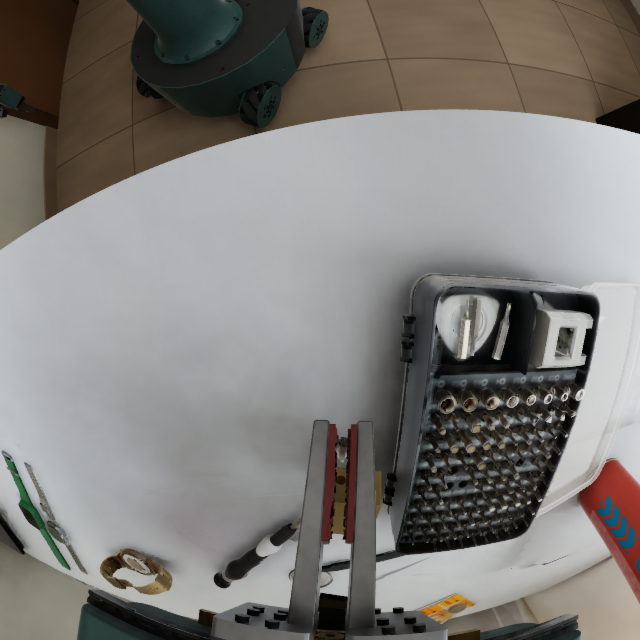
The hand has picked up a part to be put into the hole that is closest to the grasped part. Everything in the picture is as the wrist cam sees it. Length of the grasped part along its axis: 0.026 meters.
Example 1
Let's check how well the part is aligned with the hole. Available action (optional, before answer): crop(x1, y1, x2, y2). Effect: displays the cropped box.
crop(260, 380, 380, 500)
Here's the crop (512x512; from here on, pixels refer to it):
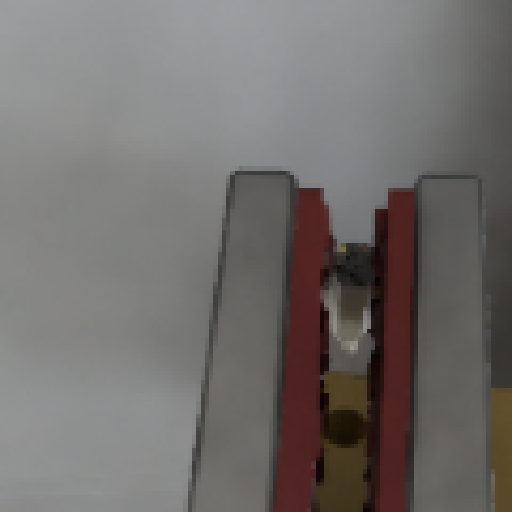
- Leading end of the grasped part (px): (346, 346)
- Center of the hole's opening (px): (344, 427)
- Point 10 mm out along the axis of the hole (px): (350, 377)
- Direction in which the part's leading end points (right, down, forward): [0.03, 0.67, 0.74]
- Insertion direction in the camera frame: [-0.02, 0.88, 0.47]
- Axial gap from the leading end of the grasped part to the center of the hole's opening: 14.9 mm
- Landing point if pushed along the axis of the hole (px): (337, 424)
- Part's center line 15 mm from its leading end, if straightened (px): (356, 254)

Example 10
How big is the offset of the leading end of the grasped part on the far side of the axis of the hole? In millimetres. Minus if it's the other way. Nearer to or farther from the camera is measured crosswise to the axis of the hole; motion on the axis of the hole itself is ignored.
0.4

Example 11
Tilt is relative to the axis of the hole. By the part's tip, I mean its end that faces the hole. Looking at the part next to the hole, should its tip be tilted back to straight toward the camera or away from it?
Its tip should be tilted back toward the camera.
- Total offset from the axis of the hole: 0.8 mm
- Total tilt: 20 degrees
